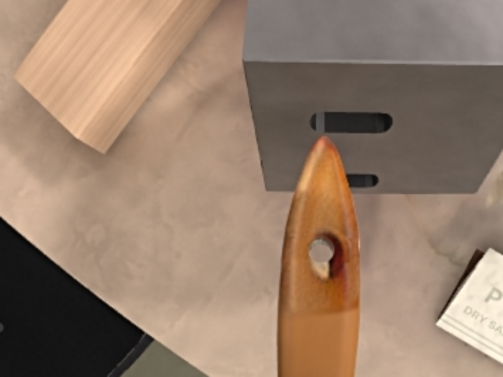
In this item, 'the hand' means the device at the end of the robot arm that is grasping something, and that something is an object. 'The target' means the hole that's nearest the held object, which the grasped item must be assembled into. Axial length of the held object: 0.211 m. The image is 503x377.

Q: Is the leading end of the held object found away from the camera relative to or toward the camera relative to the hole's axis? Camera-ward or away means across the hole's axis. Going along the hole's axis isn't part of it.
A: toward
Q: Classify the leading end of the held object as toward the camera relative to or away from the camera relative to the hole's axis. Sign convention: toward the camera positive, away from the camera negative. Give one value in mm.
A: 6.6
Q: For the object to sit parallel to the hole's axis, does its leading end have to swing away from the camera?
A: yes
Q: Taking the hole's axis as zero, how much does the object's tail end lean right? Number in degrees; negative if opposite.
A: 0
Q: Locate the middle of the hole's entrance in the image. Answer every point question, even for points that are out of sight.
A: [351, 123]
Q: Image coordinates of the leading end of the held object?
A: [324, 137]
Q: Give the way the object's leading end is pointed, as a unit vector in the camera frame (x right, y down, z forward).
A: [0.06, -0.87, 0.49]
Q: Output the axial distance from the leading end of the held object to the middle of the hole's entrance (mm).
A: 7.9 mm
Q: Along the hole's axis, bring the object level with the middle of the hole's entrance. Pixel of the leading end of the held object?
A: [324, 111]
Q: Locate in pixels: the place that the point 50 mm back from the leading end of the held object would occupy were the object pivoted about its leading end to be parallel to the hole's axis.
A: [317, 320]
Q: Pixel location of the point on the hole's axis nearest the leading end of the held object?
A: [351, 147]
